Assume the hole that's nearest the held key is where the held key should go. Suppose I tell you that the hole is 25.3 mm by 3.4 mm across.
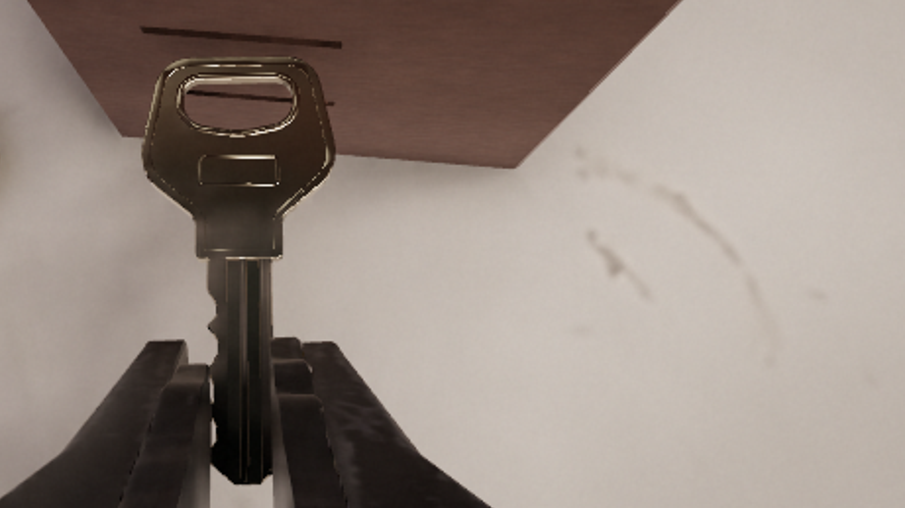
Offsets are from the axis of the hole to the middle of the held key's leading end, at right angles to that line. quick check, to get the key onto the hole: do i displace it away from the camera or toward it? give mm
toward the camera, 1.7 mm
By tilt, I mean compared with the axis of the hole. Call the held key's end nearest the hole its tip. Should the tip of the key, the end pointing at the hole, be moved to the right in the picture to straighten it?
Yes
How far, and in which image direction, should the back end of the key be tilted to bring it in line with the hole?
5.5° to the left
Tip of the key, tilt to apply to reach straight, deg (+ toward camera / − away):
8.8°
